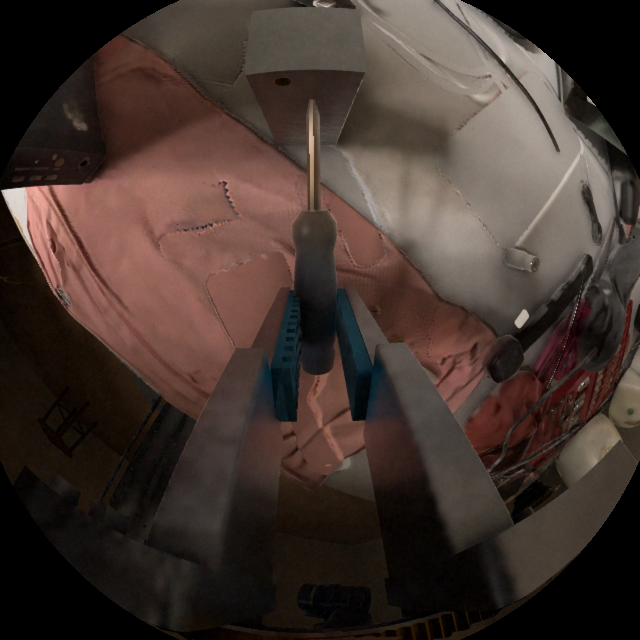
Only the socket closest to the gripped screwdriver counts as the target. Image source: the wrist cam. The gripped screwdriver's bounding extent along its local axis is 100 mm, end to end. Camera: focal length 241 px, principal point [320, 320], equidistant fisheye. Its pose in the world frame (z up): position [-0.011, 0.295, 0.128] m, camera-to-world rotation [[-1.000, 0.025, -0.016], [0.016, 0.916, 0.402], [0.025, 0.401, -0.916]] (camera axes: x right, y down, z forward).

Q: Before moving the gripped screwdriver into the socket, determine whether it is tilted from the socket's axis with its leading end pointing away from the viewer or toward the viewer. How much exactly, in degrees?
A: Toward, 9°
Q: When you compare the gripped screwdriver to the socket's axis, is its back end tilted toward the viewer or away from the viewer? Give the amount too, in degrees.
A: Away, 9°
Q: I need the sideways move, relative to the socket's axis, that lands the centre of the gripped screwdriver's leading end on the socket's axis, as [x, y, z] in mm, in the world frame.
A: [7.8, 0.0, 8.0]
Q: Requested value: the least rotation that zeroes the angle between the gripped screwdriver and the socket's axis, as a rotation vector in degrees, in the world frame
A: [9, 0, 0]
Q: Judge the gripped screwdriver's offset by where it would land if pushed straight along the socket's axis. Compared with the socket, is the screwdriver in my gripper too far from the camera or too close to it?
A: It's too far from the camera.
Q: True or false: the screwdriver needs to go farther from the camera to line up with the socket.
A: False
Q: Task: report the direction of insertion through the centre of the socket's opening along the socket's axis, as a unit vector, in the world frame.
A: [0.00, -1.00, 0.00]
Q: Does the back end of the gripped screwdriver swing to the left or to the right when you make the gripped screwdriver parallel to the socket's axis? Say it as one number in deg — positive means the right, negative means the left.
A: -1
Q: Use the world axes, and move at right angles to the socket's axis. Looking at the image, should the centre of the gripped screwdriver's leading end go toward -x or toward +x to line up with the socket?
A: +x
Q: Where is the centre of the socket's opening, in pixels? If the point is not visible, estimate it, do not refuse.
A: [282, 81]
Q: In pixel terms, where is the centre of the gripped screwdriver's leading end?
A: [312, 99]
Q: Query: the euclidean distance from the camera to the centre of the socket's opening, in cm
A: 7.6 cm
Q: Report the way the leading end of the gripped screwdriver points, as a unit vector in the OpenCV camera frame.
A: [-0.02, -0.84, -0.54]
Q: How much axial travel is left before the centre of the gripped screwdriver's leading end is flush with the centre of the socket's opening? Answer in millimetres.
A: 2.2 mm
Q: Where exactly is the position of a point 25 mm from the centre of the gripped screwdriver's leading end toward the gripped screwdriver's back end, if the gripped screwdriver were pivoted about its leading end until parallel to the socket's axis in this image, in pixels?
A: [313, 173]
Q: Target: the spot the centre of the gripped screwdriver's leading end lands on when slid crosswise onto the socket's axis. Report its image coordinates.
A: [282, 87]
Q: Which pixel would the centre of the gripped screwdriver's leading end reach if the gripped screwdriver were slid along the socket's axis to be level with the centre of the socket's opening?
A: [312, 93]
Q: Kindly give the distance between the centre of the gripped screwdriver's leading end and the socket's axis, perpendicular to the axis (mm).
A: 11.2 mm
